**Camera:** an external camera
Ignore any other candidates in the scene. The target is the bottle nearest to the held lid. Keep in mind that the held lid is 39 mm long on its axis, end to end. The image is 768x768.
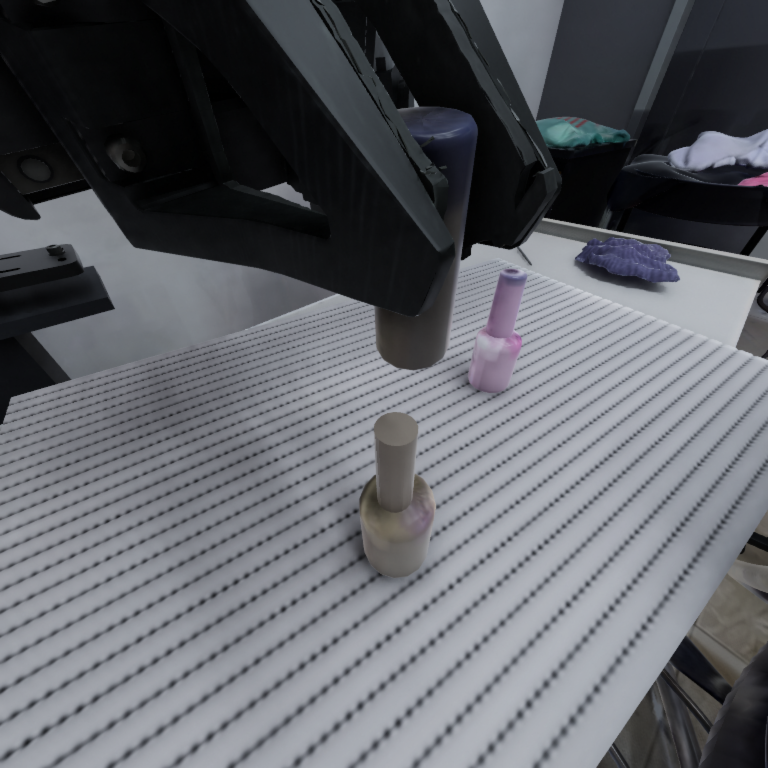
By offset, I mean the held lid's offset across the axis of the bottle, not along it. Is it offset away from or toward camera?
Away
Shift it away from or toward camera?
Toward
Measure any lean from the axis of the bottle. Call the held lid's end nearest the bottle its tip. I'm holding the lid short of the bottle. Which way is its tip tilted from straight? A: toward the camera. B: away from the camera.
B
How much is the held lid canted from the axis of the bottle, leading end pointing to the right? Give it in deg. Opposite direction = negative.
+1
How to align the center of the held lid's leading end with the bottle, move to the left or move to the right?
Left
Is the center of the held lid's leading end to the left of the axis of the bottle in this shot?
No
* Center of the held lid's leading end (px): (412, 345)
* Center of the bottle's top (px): (396, 428)
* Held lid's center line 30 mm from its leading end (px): (418, 194)
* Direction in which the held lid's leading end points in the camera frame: [0.04, 0.62, 0.79]
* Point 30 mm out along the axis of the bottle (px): (398, 329)
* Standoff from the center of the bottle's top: 25 mm
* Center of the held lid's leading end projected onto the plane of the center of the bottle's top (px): (407, 423)
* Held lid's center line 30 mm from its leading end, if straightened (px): (421, 183)
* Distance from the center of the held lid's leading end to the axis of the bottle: 4 mm
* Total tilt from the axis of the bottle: 11°
